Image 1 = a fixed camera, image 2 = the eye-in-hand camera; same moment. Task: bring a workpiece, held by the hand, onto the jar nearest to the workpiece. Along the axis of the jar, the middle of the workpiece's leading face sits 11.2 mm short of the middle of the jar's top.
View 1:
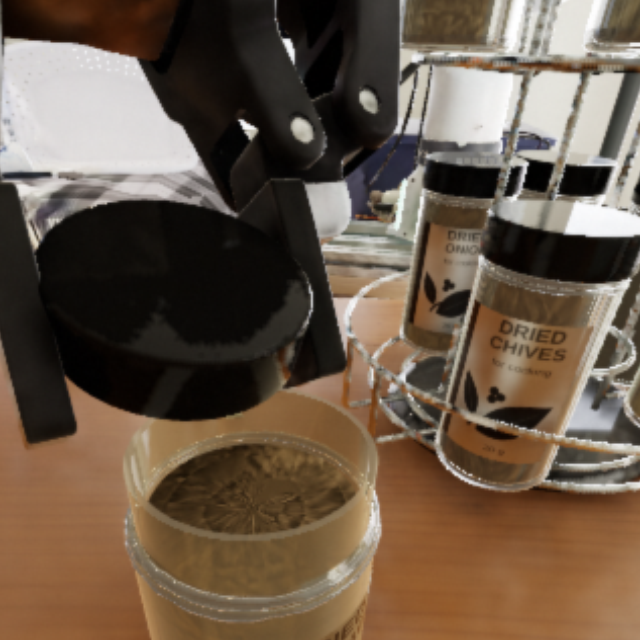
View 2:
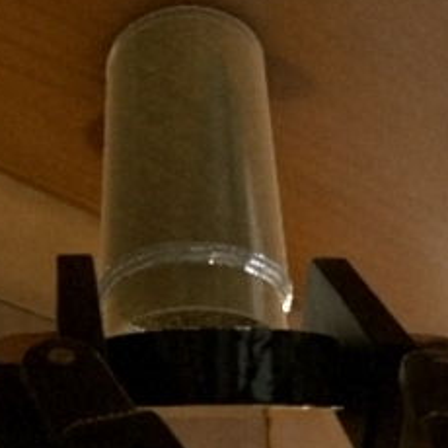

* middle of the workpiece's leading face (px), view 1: [176, 327]
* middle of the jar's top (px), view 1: [251, 448]
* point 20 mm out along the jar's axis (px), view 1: [248, 331]
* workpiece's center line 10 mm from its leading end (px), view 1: [181, 280]
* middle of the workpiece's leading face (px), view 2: [211, 344]
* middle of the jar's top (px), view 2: [194, 351]
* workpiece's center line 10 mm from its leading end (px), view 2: [214, 399]
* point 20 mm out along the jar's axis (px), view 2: [198, 440]
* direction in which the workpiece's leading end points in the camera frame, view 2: [0.00, -0.95, 0.30]
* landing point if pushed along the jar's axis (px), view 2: [209, 291]
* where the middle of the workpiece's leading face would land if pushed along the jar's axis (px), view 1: [183, 381]

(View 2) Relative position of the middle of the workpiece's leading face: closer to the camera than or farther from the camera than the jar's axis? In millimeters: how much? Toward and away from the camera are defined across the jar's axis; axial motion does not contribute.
closer, 25.8 mm

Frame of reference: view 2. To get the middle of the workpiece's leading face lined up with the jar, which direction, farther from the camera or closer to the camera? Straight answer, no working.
farther

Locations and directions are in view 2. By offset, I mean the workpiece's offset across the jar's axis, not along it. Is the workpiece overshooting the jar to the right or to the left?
right

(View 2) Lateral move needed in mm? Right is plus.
-3.4 mm

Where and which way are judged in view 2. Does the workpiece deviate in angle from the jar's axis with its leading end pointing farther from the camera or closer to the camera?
closer

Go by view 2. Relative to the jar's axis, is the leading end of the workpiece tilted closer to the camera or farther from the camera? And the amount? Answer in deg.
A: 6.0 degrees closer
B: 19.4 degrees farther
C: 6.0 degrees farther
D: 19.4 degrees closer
D

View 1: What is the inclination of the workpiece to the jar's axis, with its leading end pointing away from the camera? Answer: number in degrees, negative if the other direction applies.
+16.5

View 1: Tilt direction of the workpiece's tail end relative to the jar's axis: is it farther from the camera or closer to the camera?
closer
